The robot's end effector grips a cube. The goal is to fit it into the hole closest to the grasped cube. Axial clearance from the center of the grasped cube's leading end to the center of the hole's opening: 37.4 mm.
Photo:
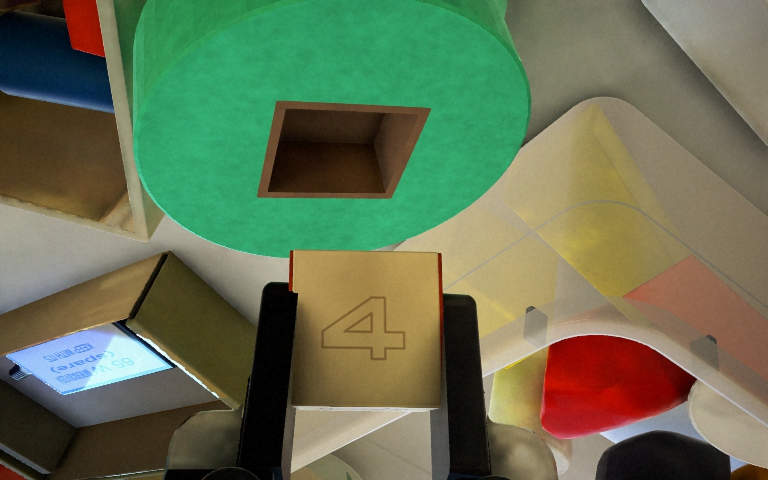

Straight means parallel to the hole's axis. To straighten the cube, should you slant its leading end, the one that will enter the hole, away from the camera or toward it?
away
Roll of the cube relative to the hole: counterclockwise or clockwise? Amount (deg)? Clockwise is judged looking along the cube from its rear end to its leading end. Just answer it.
Counterclockwise, 14.1 deg
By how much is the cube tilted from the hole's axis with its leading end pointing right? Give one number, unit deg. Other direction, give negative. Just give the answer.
11.9
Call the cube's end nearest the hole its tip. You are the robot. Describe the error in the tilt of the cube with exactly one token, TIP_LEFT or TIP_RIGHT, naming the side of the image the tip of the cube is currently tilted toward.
TIP_RIGHT
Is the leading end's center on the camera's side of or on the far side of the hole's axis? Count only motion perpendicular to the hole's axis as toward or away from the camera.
Camera's side
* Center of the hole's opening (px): (340, 154)
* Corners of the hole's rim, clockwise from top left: (285, 108), (419, 114), (385, 193), (267, 192)
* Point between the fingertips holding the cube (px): (366, 312)
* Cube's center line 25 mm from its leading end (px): (362, 386)
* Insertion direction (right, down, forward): [-0.18, -0.83, 0.53]
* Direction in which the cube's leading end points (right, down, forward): [0.01, -0.97, 0.25]
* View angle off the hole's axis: 50.8 deg
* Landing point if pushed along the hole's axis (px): (338, 133)
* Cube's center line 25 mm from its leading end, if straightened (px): (386, 375)
